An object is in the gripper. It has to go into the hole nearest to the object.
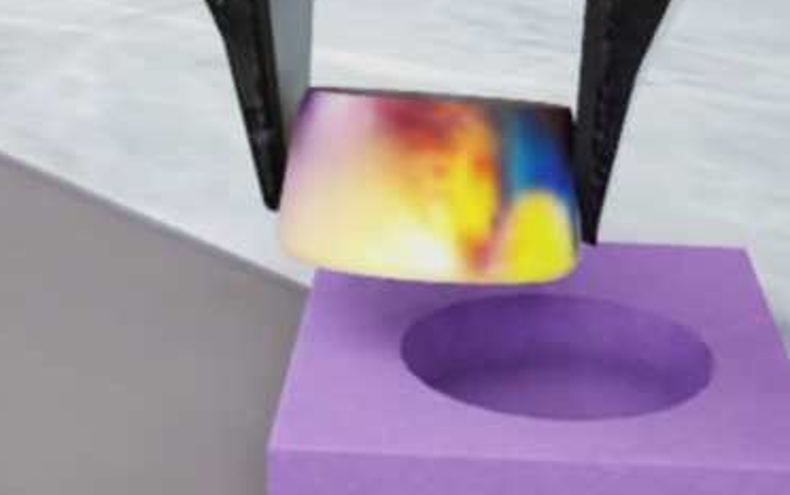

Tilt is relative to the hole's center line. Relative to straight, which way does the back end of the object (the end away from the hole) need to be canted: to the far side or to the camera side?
Camera side
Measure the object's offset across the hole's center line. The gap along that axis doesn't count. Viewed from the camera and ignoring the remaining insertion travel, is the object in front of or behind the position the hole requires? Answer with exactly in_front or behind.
behind
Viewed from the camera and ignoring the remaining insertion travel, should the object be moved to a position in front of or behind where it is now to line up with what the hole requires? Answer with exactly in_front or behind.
in_front
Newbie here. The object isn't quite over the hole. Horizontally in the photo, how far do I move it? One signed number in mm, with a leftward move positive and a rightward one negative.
-24.6 mm
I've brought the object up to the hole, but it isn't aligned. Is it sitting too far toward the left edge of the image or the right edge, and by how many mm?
The left edge, 24.6 mm
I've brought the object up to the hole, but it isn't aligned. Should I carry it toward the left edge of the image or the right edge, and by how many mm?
The right edge, 24.6 mm
